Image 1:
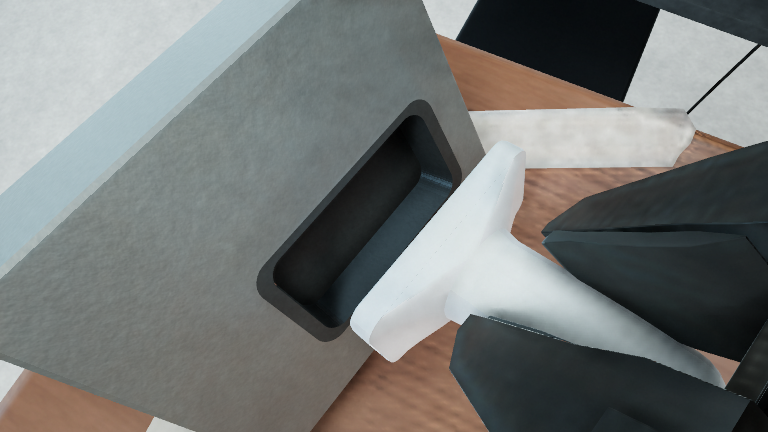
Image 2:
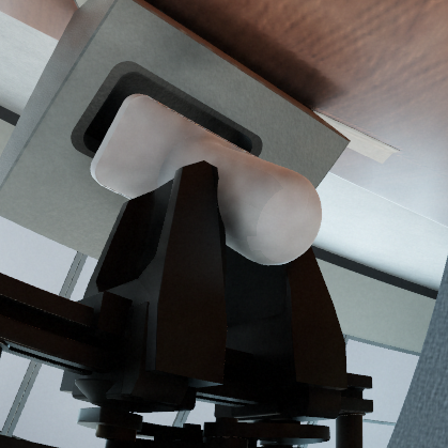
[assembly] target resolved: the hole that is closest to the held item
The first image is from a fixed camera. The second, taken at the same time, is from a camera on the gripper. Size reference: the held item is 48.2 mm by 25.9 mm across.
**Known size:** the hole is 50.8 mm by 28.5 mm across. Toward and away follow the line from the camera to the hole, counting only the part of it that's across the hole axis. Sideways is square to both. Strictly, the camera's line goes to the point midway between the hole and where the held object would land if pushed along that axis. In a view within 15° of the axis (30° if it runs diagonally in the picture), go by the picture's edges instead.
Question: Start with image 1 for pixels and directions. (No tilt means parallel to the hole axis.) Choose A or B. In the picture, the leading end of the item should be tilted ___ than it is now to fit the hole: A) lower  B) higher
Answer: A
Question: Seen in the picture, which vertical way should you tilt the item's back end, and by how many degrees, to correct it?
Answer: Up, 7°
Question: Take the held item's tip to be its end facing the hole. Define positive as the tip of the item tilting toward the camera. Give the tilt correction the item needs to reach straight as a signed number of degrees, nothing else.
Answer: -16
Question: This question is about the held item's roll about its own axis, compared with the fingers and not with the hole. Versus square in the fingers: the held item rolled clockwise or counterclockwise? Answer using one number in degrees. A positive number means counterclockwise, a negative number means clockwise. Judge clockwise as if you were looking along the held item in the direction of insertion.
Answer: 0
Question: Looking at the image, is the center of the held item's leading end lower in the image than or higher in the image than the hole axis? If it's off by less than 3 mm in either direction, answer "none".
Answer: none
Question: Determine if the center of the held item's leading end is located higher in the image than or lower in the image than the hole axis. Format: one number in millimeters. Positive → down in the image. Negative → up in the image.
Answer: -1.9
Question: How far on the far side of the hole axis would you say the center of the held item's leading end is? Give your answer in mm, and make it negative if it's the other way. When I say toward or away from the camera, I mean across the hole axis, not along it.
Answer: +0.5
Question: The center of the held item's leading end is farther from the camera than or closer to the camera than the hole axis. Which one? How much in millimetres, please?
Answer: farther, 0.5 mm
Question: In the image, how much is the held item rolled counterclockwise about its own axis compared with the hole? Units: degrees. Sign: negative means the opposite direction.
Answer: 0
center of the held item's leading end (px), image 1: [437, 247]
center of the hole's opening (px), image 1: [374, 223]
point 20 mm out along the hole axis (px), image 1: [435, 256]
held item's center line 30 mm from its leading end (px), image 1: [568, 337]
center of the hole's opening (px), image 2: [171, 143]
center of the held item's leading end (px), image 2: [180, 169]
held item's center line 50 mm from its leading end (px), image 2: [285, 222]
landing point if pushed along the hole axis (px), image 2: [166, 141]
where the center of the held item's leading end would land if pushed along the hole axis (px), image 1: [379, 217]
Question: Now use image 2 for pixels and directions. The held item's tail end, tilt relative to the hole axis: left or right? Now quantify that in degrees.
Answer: right, 16 degrees
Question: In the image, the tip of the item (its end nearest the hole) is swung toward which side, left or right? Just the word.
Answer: left
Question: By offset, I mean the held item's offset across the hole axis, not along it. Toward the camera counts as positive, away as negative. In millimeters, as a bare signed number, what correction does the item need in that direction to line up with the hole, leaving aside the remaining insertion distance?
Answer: -1.6
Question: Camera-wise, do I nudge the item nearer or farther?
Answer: farther
